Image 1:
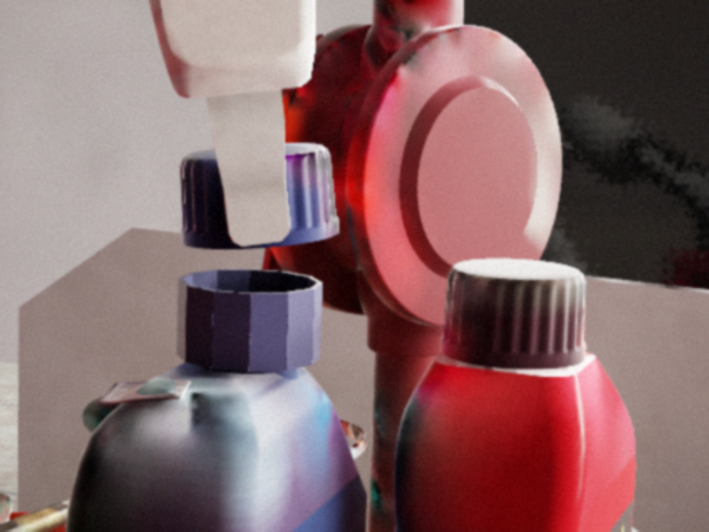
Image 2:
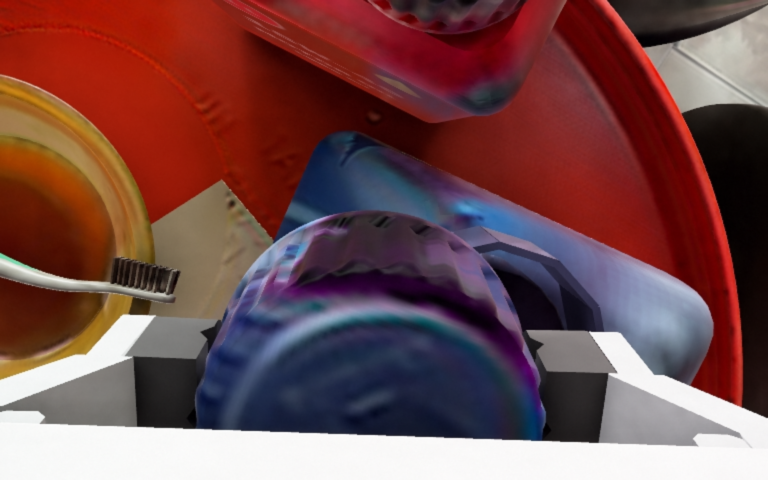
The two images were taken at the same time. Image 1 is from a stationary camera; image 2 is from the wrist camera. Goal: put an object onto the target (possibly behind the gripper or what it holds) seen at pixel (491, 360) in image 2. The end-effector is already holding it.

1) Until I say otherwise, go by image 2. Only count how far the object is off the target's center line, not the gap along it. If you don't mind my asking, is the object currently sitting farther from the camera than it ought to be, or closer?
closer
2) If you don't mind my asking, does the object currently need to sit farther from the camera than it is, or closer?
farther
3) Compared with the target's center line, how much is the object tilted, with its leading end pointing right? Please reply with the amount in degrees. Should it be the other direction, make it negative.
2
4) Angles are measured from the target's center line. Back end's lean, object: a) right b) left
b
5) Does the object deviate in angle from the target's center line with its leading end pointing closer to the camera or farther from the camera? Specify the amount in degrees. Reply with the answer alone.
closer, 5 deg
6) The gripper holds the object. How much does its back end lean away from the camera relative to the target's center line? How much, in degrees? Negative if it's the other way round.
5
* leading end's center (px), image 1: [260, 236]
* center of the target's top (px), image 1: [250, 280]
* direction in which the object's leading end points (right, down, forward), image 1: [0.06, 0.98, 0.16]
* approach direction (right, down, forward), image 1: [-0.04, 0.99, 0.16]
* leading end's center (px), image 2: [371, 356]
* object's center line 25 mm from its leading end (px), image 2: [370, 432]
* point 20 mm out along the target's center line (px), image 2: [513, 401]
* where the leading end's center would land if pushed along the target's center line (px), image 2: [370, 339]
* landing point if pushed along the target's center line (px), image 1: [259, 269]
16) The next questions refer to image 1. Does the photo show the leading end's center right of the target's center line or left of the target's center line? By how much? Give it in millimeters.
right, 2.7 mm
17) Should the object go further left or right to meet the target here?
left
